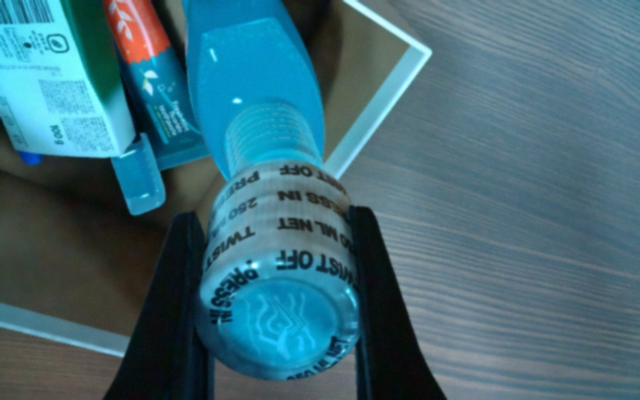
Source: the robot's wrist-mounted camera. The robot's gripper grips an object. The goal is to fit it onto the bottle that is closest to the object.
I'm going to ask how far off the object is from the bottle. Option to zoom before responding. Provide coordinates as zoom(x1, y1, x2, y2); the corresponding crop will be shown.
zoom(120, 0, 460, 340)
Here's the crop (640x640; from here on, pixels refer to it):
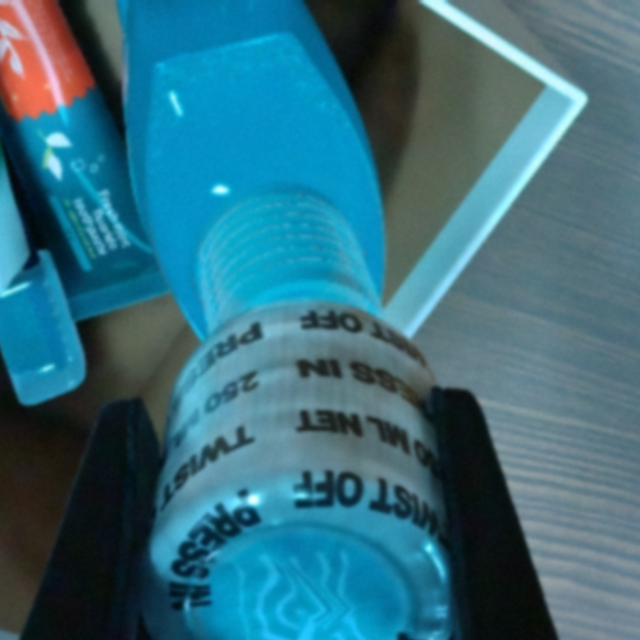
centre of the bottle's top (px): (304,354)
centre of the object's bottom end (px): (307,404)
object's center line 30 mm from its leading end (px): (301,567)
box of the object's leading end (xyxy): [179, 292, 434, 504]
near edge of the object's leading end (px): (279,292)
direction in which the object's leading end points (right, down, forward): [-0.03, -0.53, 0.85]
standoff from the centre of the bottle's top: 17 mm
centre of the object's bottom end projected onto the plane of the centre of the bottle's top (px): (286,327)
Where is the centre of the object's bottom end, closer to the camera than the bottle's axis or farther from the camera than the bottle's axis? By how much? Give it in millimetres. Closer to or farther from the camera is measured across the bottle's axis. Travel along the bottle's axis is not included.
closer, 5 mm
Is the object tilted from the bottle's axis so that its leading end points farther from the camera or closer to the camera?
farther
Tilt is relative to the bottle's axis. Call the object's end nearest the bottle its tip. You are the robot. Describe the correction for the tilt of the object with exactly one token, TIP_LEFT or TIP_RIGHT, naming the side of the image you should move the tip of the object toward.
TIP_LEFT
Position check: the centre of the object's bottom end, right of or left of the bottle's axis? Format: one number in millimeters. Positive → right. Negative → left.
-1
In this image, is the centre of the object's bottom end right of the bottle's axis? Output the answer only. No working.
no
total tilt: 11°
